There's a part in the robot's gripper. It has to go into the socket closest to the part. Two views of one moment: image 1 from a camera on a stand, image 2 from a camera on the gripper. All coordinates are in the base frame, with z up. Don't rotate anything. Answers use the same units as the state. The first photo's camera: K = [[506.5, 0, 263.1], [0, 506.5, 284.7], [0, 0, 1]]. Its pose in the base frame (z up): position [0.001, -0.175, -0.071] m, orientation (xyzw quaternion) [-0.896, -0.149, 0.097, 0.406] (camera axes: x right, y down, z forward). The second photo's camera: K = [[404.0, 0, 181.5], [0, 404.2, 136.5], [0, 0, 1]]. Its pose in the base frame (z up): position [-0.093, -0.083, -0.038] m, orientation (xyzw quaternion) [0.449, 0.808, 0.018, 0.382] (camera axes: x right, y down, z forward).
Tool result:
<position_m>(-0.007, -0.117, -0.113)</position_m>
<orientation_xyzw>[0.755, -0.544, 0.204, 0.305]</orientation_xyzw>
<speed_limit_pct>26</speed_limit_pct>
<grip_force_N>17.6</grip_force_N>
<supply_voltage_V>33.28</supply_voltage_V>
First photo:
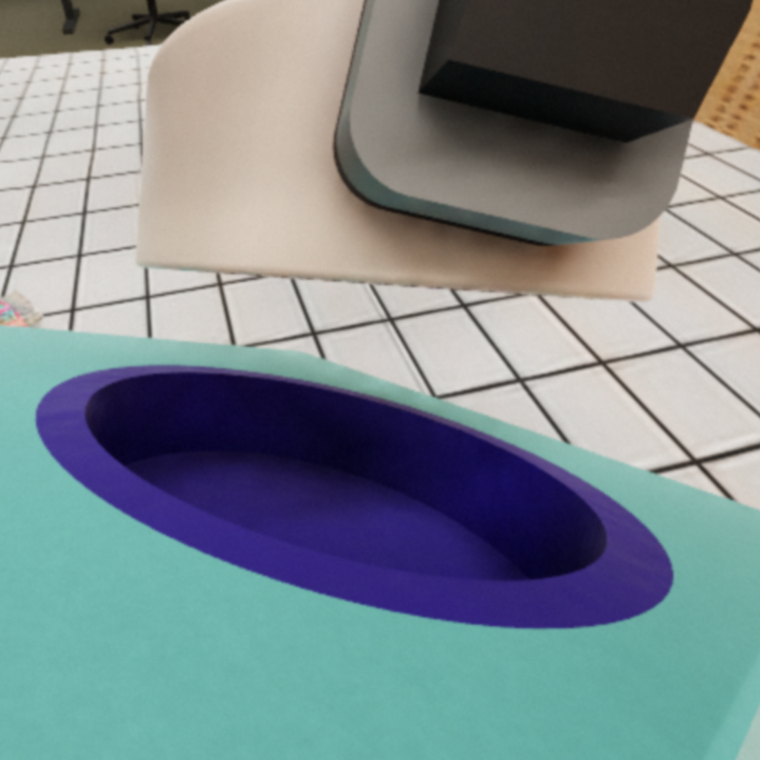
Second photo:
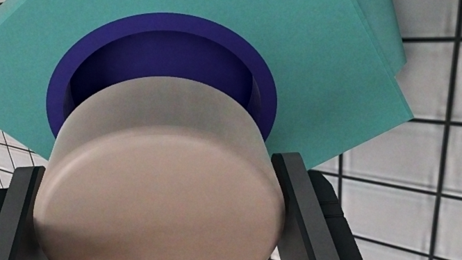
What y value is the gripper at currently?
-0.117 m
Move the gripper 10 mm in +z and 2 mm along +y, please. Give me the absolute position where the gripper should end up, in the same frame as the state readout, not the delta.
(-0.007, -0.115, -0.103)
